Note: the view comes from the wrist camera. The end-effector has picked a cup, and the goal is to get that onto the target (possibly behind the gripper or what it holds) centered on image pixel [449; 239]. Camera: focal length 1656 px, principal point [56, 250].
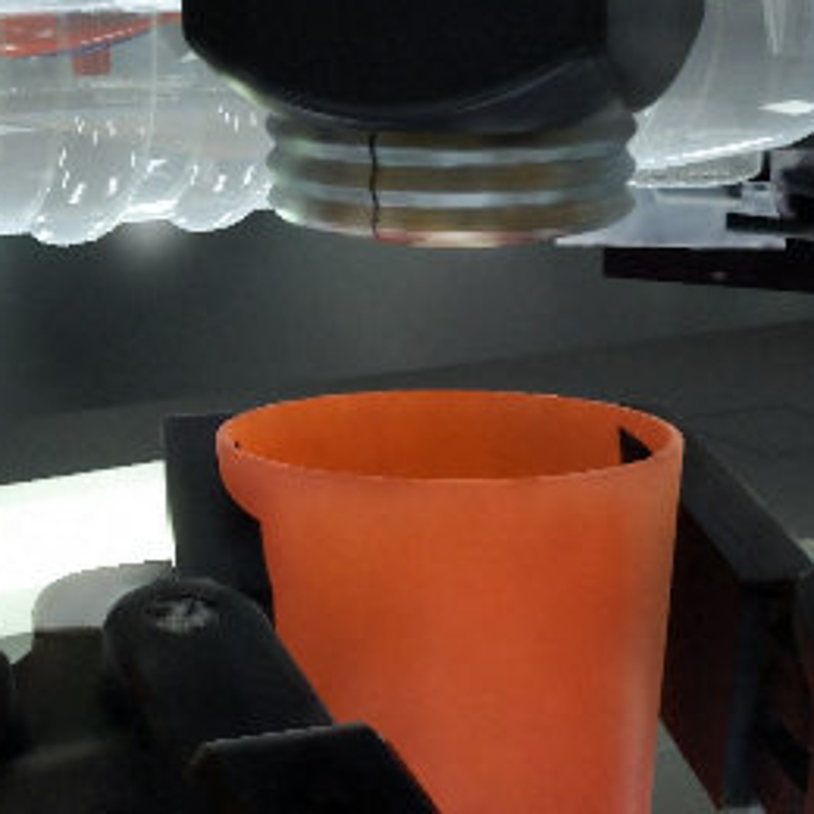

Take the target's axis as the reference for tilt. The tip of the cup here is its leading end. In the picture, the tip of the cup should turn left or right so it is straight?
right
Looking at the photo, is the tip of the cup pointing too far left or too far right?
It's pointing too far left.
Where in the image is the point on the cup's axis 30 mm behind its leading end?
[453, 751]
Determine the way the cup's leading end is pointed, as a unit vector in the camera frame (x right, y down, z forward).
[-0.05, -1.00, -0.08]
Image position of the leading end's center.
[442, 425]
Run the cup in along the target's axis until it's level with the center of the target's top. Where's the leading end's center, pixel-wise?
[445, 236]
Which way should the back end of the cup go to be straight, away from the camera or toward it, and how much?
Away from the camera, 4.5 degrees.
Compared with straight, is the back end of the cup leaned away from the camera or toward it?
Toward the camera
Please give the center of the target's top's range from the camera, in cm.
14.7 cm
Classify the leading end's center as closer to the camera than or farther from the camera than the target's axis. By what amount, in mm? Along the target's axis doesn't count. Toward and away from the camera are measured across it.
farther, 2 mm
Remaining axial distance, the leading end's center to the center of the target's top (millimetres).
17 mm
